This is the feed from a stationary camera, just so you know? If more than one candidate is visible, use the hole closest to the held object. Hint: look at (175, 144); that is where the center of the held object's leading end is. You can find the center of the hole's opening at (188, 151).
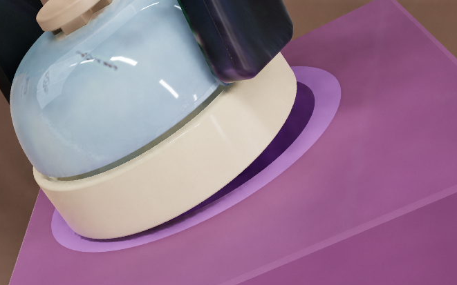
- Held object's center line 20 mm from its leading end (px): (131, 81)
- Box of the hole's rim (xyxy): [73, 79, 313, 233]
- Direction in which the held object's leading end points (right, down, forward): [0.54, 0.71, 0.45]
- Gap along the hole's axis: 4.9 mm
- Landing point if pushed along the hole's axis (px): (184, 160)
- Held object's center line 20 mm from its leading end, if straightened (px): (137, 75)
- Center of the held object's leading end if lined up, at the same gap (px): (180, 135)
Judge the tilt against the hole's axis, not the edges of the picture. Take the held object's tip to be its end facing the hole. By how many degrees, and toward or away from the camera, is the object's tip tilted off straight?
4 degrees, away from the camera.
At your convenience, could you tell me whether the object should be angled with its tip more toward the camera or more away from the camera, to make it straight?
Toward
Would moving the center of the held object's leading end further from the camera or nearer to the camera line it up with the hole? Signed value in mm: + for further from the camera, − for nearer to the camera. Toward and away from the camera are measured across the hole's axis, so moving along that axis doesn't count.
4.0
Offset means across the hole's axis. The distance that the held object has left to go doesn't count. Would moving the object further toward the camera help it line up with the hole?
No
